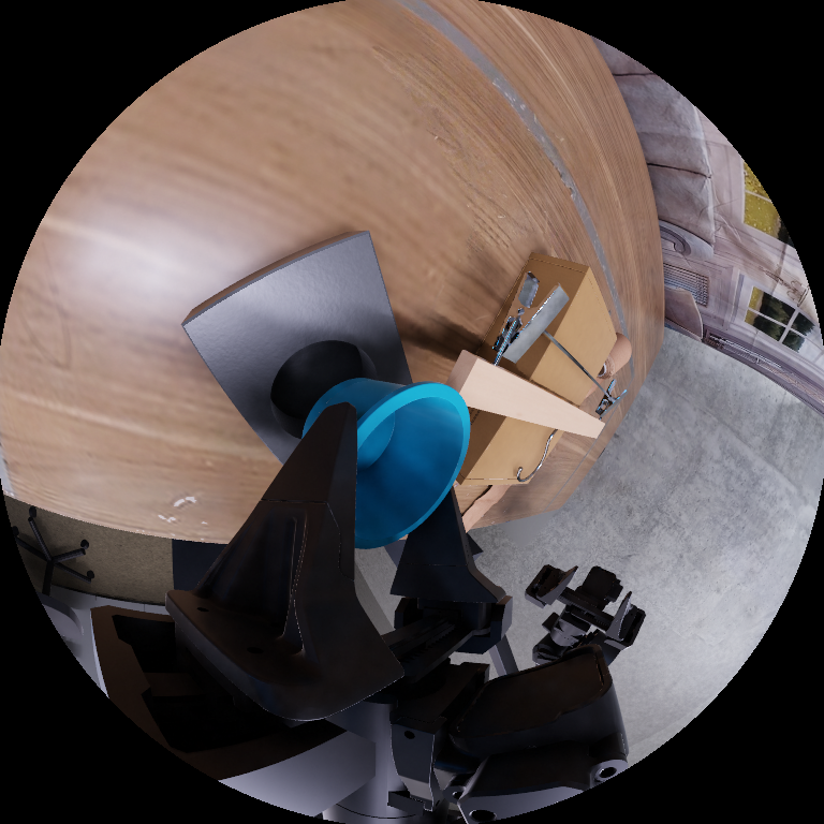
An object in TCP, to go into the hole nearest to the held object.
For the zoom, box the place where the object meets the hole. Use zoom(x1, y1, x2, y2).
zoom(170, 260, 450, 540)
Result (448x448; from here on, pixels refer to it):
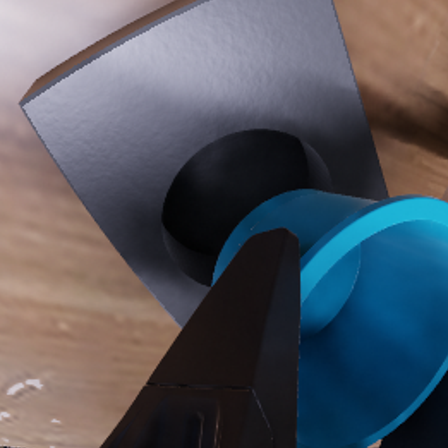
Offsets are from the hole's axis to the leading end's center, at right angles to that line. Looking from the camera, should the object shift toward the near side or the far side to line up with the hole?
Near side
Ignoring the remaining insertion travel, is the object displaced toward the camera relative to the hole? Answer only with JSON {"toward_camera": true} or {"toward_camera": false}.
{"toward_camera": false}
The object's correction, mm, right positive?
-1.3 mm
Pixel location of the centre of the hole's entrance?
[251, 216]
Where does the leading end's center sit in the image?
[292, 274]
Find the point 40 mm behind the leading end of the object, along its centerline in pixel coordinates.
[380, 340]
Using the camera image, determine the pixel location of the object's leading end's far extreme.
[325, 324]
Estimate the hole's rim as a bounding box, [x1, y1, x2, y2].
[161, 129, 333, 290]
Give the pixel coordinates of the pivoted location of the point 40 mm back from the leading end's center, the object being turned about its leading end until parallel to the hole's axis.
[352, 364]
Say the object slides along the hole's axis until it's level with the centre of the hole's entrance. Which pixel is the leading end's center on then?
[261, 226]
